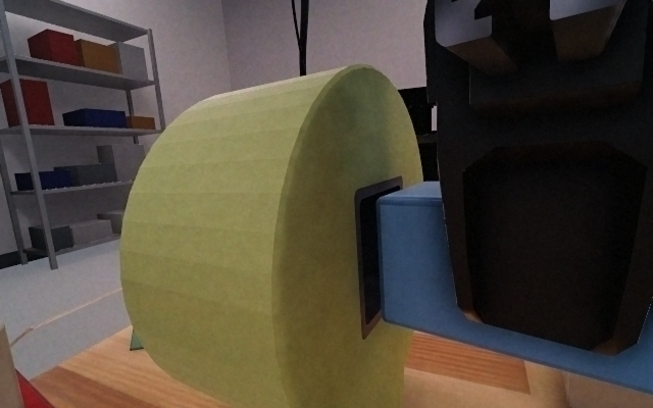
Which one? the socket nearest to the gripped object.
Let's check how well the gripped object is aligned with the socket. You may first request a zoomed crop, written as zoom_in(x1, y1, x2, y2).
zoom_in(220, 50, 530, 360)
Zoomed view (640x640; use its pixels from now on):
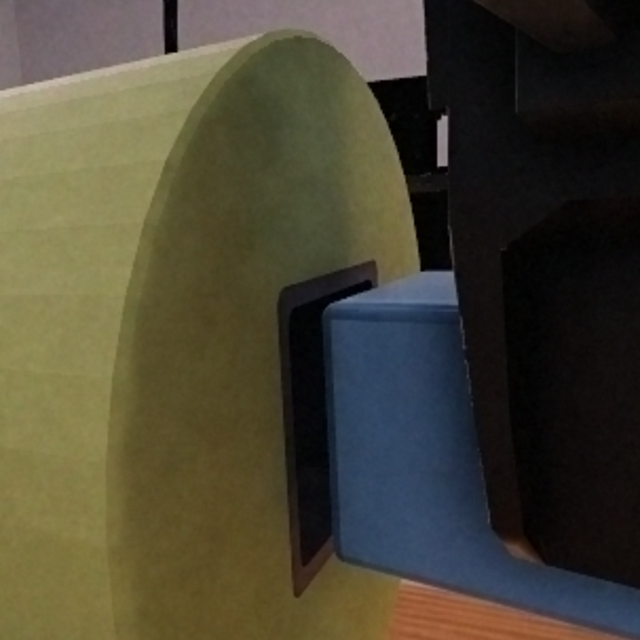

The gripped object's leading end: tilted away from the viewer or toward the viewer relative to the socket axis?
Away

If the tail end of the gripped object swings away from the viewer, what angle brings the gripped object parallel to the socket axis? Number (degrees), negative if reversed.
6
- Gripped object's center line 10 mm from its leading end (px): (461, 411)
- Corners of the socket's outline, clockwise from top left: (287, 309), (372, 278), (379, 476), (301, 572)

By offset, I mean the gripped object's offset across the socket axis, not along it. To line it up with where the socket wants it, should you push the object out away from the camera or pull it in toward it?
Push out

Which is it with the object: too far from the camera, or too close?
Too close to the camera, 3.8 mm.

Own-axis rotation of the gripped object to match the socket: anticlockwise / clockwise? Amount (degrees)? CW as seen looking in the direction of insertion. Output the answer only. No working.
Clockwise, 1°
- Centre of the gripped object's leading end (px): (377, 401)
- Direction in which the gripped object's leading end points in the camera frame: [-0.80, -0.04, 0.60]

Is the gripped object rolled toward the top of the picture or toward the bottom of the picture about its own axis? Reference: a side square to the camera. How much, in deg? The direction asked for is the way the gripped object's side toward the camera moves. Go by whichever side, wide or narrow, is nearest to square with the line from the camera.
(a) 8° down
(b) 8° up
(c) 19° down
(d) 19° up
c
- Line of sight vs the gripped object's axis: 67°
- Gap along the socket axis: 5.9 mm
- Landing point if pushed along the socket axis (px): (331, 397)

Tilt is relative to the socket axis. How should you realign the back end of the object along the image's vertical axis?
Tilt it up

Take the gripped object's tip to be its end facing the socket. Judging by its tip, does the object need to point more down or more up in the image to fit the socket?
down
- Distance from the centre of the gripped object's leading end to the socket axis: 4.0 mm
